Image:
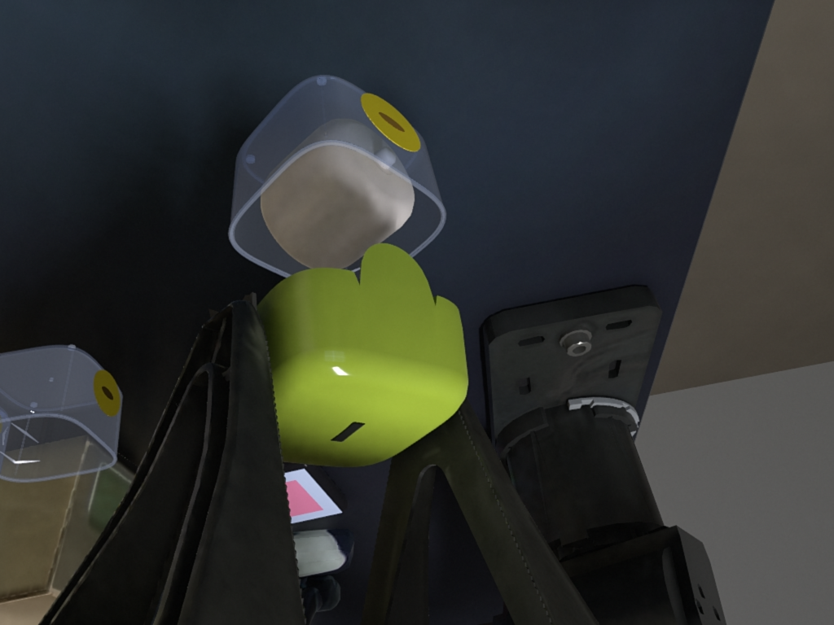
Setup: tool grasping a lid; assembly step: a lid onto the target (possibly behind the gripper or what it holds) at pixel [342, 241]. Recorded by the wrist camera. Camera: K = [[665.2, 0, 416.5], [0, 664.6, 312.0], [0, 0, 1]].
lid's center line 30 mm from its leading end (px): (347, 428)
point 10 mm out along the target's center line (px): (345, 270)
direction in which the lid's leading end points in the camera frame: [-0.14, -0.83, 0.54]
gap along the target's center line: 25.2 mm
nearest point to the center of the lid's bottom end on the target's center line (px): (350, 320)
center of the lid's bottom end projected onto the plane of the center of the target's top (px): (329, 223)
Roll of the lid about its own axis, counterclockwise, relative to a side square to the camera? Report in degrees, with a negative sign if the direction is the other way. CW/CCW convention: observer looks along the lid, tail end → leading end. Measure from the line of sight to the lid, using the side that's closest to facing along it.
-32
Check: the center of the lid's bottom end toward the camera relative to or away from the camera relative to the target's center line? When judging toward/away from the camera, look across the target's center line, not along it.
toward
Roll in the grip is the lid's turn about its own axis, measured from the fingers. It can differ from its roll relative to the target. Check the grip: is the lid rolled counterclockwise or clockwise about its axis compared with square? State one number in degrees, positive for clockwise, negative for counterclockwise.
-10
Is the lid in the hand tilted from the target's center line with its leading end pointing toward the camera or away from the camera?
toward
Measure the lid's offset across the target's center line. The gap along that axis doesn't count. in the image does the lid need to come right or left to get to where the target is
right
